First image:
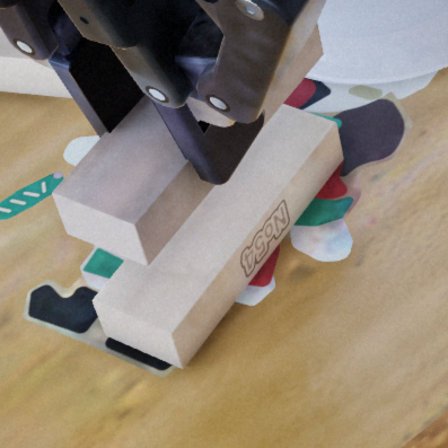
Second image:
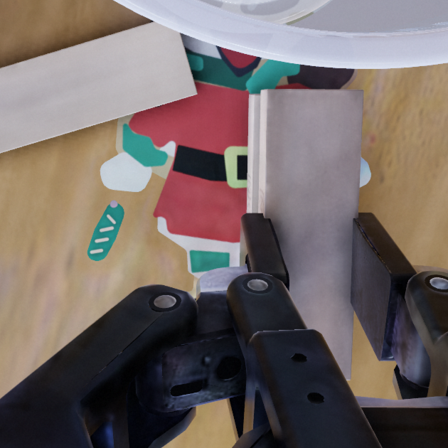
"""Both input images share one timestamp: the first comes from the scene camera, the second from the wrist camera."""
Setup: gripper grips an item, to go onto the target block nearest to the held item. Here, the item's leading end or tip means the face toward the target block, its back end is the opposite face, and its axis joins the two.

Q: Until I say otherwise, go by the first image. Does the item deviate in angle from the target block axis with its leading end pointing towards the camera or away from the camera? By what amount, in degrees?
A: towards, 1°
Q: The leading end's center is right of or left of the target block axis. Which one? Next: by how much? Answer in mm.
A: right, 0.3 mm
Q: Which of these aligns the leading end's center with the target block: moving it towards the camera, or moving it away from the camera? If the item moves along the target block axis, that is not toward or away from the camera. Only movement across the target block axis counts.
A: towards
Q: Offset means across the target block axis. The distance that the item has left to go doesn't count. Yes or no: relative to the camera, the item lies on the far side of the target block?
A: Yes
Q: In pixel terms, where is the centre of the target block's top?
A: [217, 208]
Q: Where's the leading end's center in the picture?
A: [199, 141]
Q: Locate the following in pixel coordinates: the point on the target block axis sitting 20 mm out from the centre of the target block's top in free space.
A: [201, 154]
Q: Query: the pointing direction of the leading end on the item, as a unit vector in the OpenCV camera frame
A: [0.14, 0.65, 0.75]
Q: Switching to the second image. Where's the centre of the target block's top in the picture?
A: [289, 216]
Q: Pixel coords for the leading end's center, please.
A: [300, 228]
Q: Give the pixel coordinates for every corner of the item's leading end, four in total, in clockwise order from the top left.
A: [260, 89], [349, 90], [338, 358], [255, 358]
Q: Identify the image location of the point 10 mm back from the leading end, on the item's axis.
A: [307, 236]
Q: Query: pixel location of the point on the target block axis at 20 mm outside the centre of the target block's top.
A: [301, 230]
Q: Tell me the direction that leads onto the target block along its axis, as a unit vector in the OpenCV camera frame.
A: [-0.02, -0.17, 0.98]
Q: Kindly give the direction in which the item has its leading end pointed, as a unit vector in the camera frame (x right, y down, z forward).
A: [-0.01, -0.15, 0.99]
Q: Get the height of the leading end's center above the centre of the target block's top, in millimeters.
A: 22.9 mm
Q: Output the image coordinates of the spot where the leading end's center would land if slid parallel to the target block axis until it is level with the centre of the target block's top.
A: [286, 212]
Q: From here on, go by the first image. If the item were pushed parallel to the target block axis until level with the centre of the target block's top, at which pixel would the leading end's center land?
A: [217, 203]
